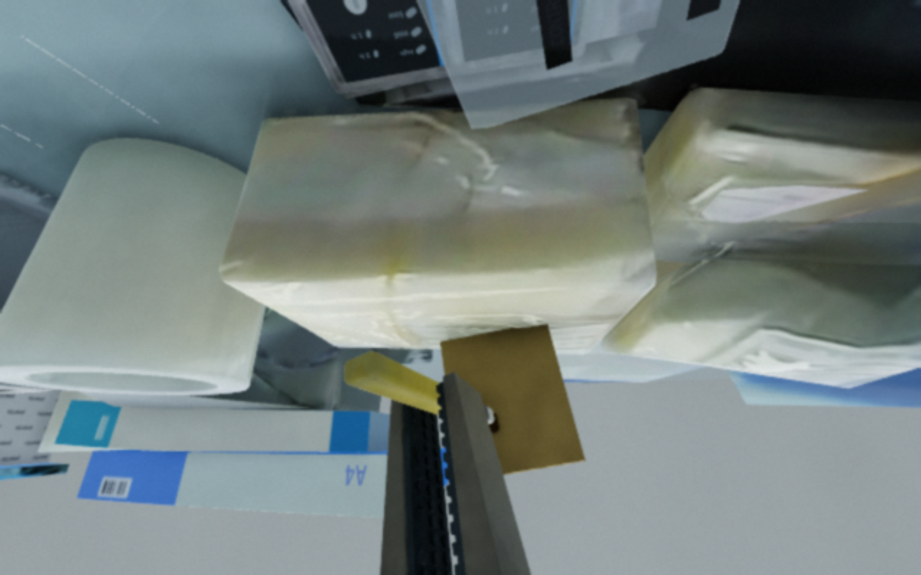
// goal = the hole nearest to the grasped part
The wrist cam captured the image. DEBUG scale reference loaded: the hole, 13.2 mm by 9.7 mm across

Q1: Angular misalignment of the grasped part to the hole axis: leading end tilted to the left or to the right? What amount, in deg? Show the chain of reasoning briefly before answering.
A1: Leading end at [484, 418]
50 mm back along its center line: [424, 394]
If it were straight, that would be at [474, 411]
The difference has a component of 50.9 px to the left
At about 3.12 px/mm, that's 50.9 / 3.12 = 16.3 mm
Its back end leans asin(16.3 / 50) = 19° that way, so its leading end points to the right
=> 19° right

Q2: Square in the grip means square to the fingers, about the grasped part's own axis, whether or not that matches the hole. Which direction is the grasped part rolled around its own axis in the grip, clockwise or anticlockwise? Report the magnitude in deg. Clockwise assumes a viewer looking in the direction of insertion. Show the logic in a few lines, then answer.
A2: Across its leading end, its midline runs from [482, 411] to [485, 425]
Square in the fingers, that would run from [482, 411] to [486, 425]
So it's rolled about 2° clockwise
=> 2° clockwise

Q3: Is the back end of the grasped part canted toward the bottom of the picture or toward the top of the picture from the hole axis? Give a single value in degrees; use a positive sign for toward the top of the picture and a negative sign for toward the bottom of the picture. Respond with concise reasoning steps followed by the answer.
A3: Leading end at [484, 418]
50 mm back along its center line: [424, 394]
If it were straight, that would be at [474, 411]
The difference has a component of 18.8 px toward the top of the picture
At about 3.31 px/mm, that's 18.8 / 3.31 = 5.7 mm
Its back end leans asin(5.7 / 50) = 7° that way, so its leading end points toward the bottom of the picture
=> 7

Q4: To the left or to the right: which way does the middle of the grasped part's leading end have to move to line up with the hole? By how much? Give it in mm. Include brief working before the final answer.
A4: Leading end at [484, 418], hole at [483, 422]
Gap along the axis ≈ 10.4 mm
Pushed straight in, it lands at [485, 419]
Its miss has a component of 2.0 px to the right
Scale that way ≈ 2.16 px/mm
Offset = 2.0 / 2.16 = 0.9 mm
=> 0.9 mm left
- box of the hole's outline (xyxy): [468, 409, 499, 436]
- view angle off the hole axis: 4°
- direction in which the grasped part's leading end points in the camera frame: [0.44, 0.45, 0.78]
